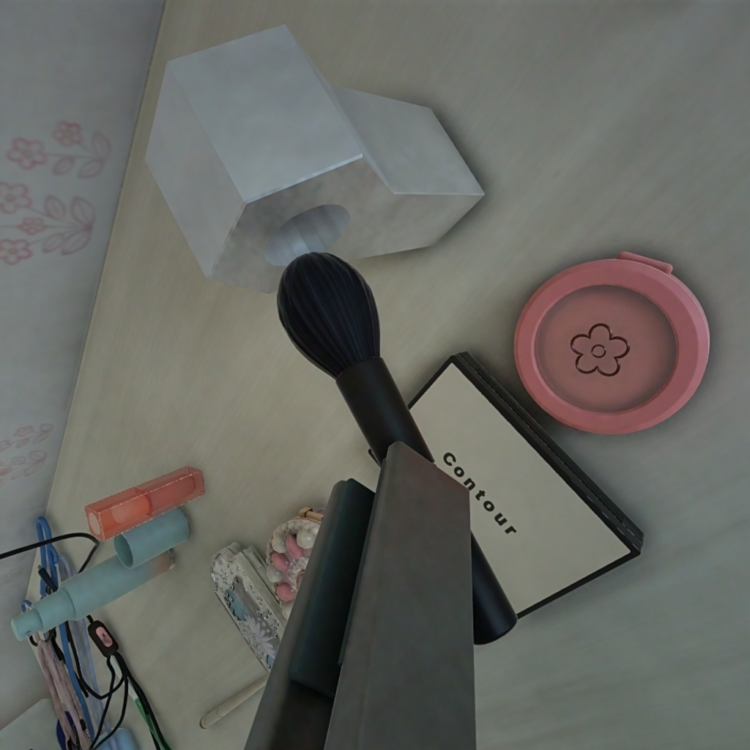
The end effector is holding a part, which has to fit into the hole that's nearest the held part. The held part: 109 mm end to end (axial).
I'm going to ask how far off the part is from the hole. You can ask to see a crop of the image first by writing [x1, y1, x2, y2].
[230, 130, 600, 500]
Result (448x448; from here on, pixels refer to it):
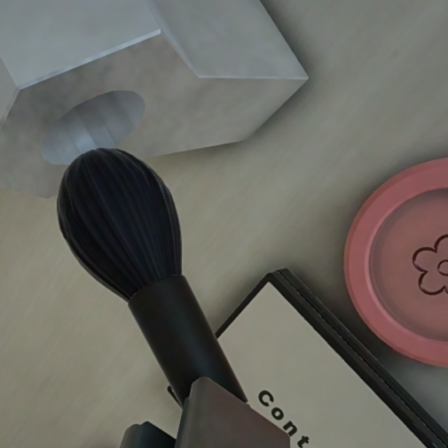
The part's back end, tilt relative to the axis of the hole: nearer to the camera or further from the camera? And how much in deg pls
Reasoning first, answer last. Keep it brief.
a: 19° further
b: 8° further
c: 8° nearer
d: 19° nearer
If it were straight, the part would be seen about 66° from end-on
It's seen about 58° from end-on
Its back end leans 66 - 58 = 8° nearer to the camera, so its leading end points further from the camera
Final answer: c
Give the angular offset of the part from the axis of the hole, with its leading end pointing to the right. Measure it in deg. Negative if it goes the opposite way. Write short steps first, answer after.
Leading end at (88, 160)
50 mm back along its center line: (180, 337)
If it were straight, that would be at (187, 338)
The difference has a component of 5.0 px to the left
At about 4.42 px/mm, that's 5.0 / 4.42 = 1.1 mm
Its back end leans asin(1.1 / 50) = 1° that way, so its leading end points to the right
Final answer: 1
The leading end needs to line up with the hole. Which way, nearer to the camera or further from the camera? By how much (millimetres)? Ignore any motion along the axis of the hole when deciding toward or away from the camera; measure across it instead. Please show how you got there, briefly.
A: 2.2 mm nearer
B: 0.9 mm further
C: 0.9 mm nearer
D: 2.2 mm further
Leading end at (88, 160), hole at (94, 129)
Gap along the axis ≈ 4.9 mm
Pushed straight in, it lands at (78, 143)
Its miss has a component of 4.1 px further from the camera
Scale that way ≈ 1.89 px/mm
Offset = 4.1 / 1.89 = 2.2 mm
Final answer: A
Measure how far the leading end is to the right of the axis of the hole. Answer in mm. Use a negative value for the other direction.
-5.0
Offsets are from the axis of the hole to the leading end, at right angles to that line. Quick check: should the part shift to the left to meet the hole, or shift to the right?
It should shift to the right.
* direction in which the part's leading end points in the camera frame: [-0.45, -0.85, 0.28]
